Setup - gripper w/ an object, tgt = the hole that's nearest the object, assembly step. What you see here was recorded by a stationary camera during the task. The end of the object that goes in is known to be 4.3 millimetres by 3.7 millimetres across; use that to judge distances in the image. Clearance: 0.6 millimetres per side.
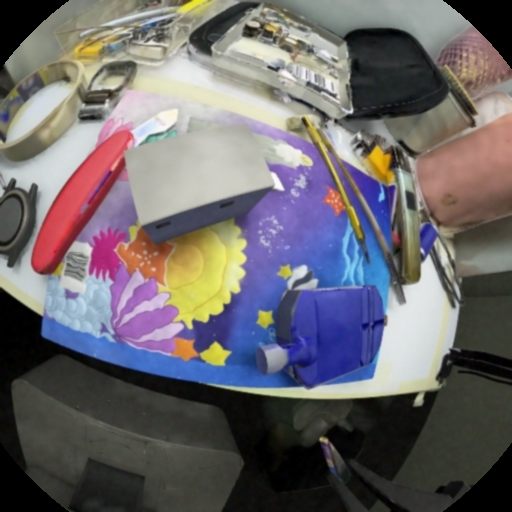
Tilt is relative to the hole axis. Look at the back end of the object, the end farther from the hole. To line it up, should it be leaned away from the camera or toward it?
Toward it
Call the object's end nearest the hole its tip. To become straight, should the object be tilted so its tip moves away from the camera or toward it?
It should be tilted so its tip moves away from the camera.
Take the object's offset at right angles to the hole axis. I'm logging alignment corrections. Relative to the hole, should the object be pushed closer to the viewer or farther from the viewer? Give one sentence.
It should be pushed farther from the viewer.
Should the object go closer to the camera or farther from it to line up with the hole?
Farther
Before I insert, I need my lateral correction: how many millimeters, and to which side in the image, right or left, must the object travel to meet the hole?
1.6 mm, left
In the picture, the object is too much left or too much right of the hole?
Too much right
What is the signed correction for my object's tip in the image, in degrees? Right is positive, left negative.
2.5°
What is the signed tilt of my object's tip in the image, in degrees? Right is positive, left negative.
-2.5°
